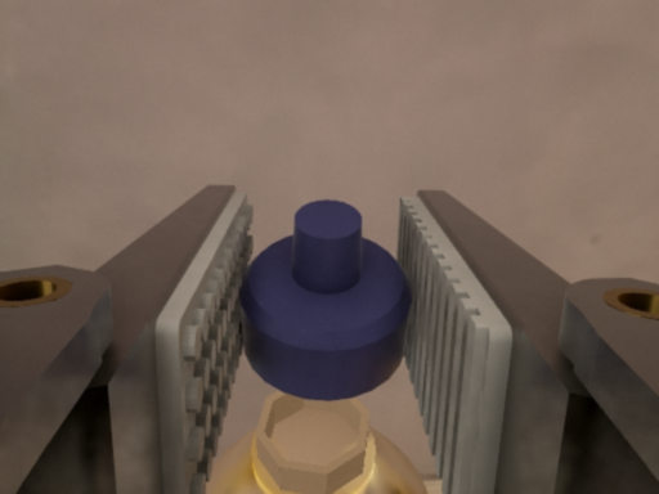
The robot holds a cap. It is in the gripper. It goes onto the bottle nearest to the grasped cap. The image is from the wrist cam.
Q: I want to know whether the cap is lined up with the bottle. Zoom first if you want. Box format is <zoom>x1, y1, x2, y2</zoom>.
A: <zoom>120, 124, 490, 494</zoom>
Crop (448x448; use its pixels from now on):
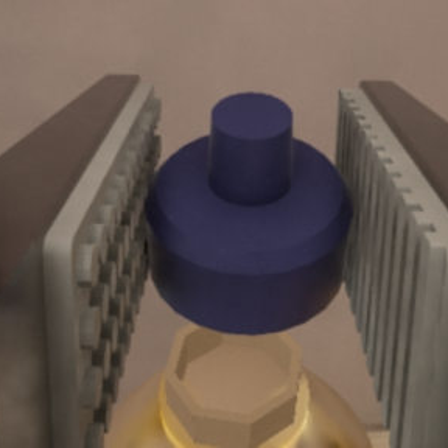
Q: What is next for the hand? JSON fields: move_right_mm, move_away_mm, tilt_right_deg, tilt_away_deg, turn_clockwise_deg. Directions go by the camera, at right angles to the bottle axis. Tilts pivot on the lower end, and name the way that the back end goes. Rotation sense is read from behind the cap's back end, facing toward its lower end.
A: {"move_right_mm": -1.6, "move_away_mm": -1.7, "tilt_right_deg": -1, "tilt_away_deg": 0, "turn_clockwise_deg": 0}
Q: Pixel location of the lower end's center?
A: (247, 256)
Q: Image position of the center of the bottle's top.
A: (234, 361)
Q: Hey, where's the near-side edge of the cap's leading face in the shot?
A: (247, 335)
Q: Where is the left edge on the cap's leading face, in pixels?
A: (149, 255)
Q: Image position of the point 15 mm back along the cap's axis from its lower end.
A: (250, 164)
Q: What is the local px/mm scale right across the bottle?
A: 7.1
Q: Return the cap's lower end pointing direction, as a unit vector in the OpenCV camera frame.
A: [-0.03, 0.79, 0.61]
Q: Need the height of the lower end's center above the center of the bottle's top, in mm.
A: 19.5
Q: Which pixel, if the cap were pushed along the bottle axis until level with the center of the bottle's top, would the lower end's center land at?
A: (246, 352)
